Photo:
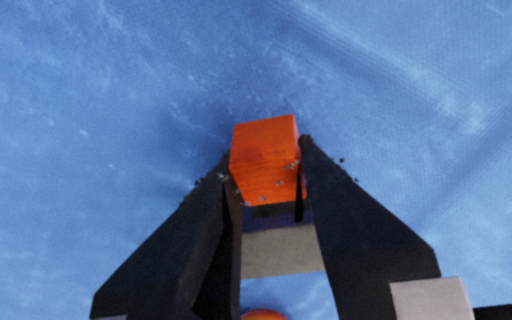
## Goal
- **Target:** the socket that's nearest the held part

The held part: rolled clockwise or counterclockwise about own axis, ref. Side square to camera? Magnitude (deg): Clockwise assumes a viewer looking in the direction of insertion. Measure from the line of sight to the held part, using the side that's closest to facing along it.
15 deg clockwise
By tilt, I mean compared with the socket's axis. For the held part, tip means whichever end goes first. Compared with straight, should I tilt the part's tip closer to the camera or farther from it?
Closer to the camera.
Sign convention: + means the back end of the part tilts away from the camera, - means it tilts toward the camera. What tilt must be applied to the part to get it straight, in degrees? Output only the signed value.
+12
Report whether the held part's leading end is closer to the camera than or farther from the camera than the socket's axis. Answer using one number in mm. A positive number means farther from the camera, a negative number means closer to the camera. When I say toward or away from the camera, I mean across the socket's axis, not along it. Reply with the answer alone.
-7.0
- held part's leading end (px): (276, 180)
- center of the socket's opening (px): (281, 195)
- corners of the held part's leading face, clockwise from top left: (249, 164), (304, 155), (307, 199), (246, 207)
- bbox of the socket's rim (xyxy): [250, 174, 311, 219]
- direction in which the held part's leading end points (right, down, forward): [0.26, 0.69, 0.68]
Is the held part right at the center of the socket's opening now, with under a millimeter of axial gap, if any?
no
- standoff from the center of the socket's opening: 13.7 mm
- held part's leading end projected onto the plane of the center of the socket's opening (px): (283, 205)
